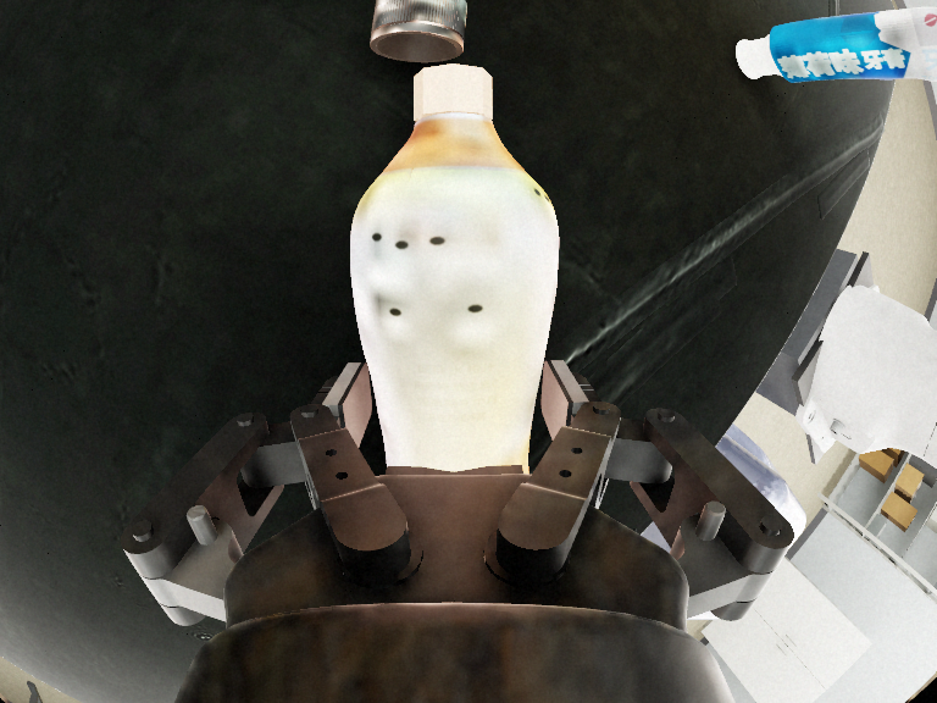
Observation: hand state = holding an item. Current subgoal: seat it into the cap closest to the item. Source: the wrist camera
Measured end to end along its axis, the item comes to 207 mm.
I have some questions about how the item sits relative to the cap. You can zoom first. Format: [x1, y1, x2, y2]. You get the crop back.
[250, 0, 590, 340]
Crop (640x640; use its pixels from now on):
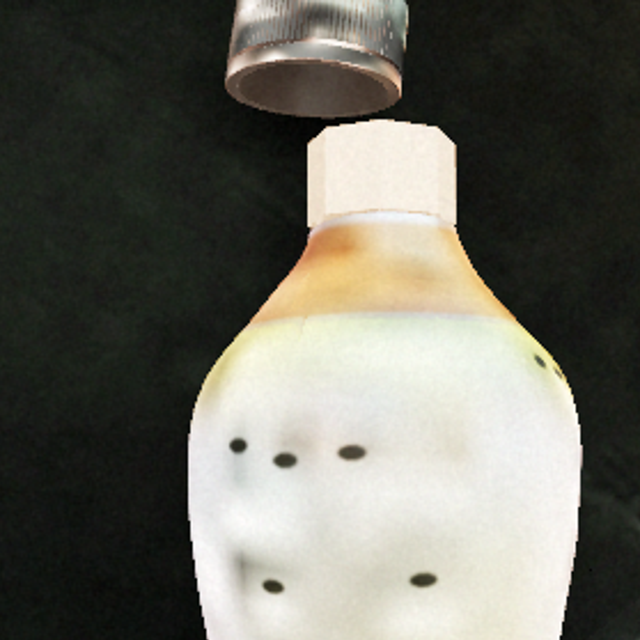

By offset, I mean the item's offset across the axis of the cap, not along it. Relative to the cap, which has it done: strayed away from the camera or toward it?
toward

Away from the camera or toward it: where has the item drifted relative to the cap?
Toward it

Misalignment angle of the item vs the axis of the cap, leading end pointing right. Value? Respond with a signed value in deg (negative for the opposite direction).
-4.9

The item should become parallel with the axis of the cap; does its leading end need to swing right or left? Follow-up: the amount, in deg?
right, 4.9°

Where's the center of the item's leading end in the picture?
(381, 142)

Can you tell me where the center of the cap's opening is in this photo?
(312, 90)

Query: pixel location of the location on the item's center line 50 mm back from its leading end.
(382, 419)

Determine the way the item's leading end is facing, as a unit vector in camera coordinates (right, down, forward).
[0.00, -0.94, -0.35]

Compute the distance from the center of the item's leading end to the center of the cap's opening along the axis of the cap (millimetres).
10 mm

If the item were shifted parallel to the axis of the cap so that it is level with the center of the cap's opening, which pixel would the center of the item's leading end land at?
(386, 89)

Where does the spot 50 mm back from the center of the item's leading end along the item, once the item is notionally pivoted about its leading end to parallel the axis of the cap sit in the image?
(357, 418)

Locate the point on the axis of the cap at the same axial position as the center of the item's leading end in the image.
(307, 142)
